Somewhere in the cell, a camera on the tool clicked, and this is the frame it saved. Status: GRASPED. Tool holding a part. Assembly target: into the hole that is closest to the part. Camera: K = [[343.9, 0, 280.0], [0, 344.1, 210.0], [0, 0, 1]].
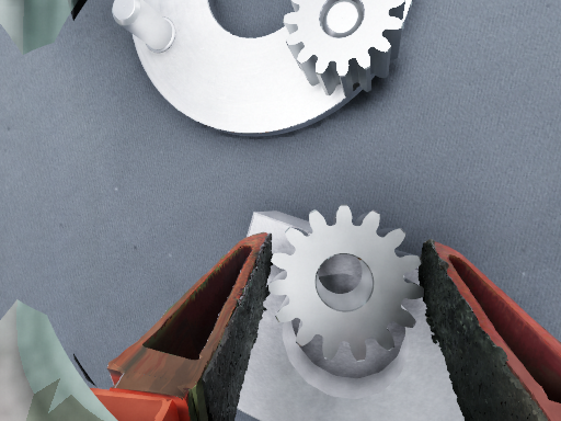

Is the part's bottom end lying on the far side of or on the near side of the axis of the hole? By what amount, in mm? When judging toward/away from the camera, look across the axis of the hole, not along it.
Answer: near side, 23 mm
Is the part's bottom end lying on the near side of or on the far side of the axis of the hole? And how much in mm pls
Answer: near side, 23 mm
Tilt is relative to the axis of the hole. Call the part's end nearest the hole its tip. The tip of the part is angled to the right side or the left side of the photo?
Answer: It is angled to the left side.
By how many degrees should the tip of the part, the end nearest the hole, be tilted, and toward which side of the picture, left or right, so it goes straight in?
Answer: 7° to the right
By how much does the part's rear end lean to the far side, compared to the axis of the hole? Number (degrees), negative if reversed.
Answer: -7
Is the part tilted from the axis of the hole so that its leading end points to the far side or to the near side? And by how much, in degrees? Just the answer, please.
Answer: far side, 7°
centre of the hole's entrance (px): (342, 336)
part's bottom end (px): (339, 271)
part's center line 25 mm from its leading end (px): (344, 282)
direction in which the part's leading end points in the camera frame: [0.12, 0.06, 0.99]
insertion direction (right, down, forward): [0.27, -0.02, 0.96]
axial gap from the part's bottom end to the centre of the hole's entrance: 6 mm
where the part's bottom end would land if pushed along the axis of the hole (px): (341, 268)
